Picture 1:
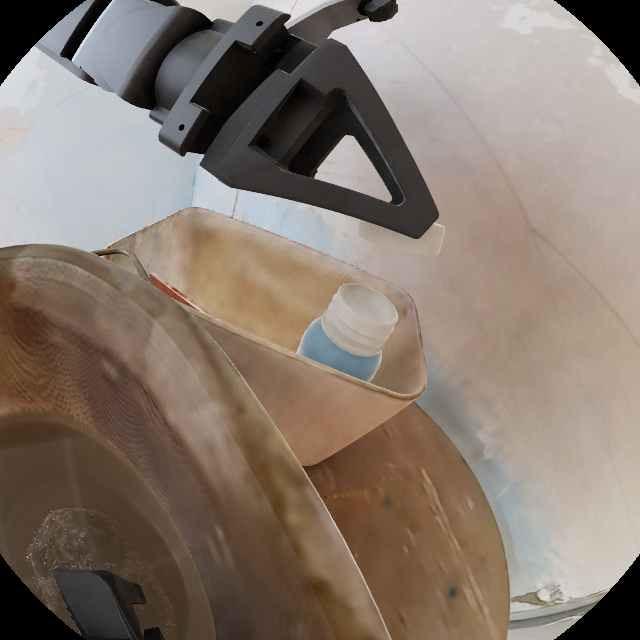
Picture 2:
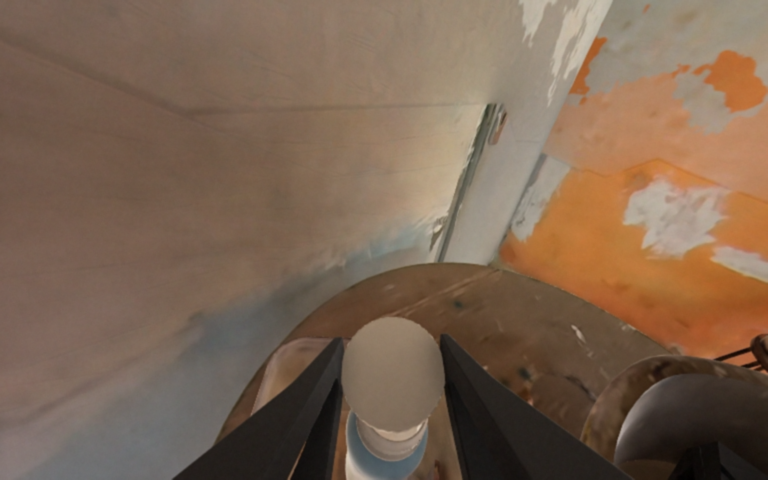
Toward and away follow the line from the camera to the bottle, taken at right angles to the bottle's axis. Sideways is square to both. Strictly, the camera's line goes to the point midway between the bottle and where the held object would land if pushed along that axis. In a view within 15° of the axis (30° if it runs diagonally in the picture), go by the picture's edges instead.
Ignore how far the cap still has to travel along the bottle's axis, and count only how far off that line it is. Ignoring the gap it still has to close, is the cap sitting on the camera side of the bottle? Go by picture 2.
Yes
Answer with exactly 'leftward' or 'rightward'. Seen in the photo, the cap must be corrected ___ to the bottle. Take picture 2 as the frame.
rightward
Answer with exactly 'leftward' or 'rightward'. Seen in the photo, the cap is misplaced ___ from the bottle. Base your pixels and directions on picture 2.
leftward
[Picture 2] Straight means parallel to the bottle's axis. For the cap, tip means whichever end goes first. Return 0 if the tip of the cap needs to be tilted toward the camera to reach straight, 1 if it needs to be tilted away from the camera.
0
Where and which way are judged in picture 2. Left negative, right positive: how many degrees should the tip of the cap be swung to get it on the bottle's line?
-4°
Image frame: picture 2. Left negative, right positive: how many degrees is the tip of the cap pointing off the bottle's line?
4°
